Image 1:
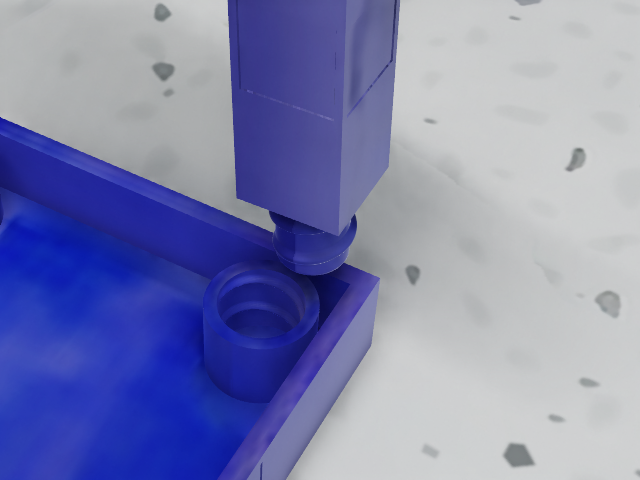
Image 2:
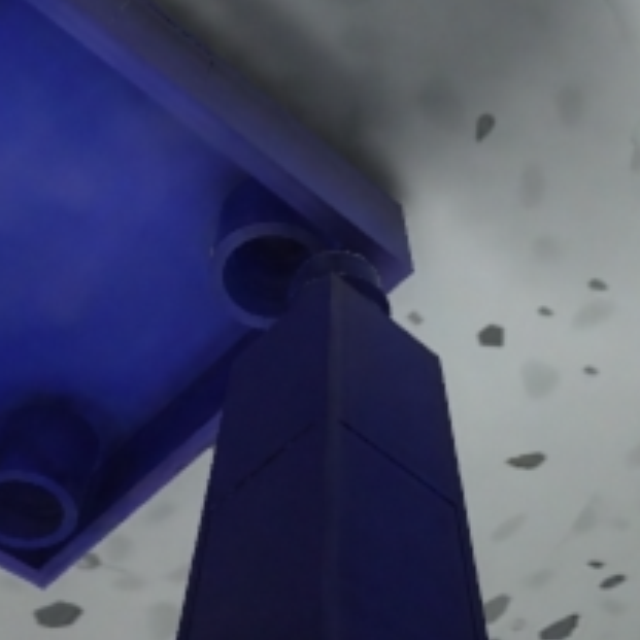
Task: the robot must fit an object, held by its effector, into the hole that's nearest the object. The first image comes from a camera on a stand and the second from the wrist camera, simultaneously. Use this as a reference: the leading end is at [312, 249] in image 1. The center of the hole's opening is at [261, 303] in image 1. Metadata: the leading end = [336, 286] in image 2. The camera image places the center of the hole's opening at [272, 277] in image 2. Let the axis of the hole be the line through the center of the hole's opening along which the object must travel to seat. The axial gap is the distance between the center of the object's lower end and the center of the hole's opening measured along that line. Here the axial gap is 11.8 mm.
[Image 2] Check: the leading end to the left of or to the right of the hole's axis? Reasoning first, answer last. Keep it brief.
Leading end at [336, 286], hole at [272, 277]
Gap along the axis ≈ 11.8 mm
Pushed straight in, it lands at [336, 256]
Its miss has a component of 62.7 px to the right
Scale that way ≈ 4.03 px/mm
Offset = 62.7 / 4.03 = 15.6 mm
Answer: right
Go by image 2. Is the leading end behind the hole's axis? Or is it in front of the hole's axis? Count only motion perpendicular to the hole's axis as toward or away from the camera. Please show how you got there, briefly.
Image 2: leading end at [336, 286], hole at [272, 277]
Image 1: leading end at [312, 249], hole at [261, 303]
Let g be the gap along the axis, d the offset away from image 2's camera, and s the offset to the right in image 2
s ≈ 15.6 mm
In image 2 it looks 0.7 mm out along the axis: 0.59 g + 0.8 d - 0.05 s = 0.7
In image 1 it looks 15.2 mm out along the axis: 0.64 g - 0.75 d + 0.16 s = 15.2
Solving: g = 11.8 mm, d = -6.9 mm
Answer: in front
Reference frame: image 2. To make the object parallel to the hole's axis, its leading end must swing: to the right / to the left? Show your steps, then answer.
Leading end at [336, 286]
50 mm back along its center line: [334, 453]
If it were straight, that would be at [342, 462]
The difference has a component of 8.5 px to the left
At about 5.76 px/mm, that's 8.5 / 5.76 = 1.5 mm
Its tail end leans asin(1.5 / 50) = 2° that way, so its leading end points to the right
Answer: left
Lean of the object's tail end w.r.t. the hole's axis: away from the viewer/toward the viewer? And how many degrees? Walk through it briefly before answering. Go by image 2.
Leading end at [336, 286]
50 mm back along its center line: [334, 453]
If it were straight, that would be at [342, 462]
The difference has a component of 9.1 px toward the viewer
At about 4.21 px/mm, that's 9.1 / 4.21 = 2.2 mm
Its tail end leans asin(2.2 / 50) = 3° that way, so its leading end points away from the viewer
Answer: 3 deg toward
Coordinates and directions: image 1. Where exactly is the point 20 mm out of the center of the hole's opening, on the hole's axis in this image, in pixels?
[262, 255]
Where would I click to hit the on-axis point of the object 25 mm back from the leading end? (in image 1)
[313, 183]
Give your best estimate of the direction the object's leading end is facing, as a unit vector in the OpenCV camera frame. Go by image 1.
[-0.01, 0.70, 0.71]
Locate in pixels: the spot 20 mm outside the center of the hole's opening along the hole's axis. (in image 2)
[267, 331]
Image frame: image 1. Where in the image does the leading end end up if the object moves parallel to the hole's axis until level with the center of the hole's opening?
[310, 277]
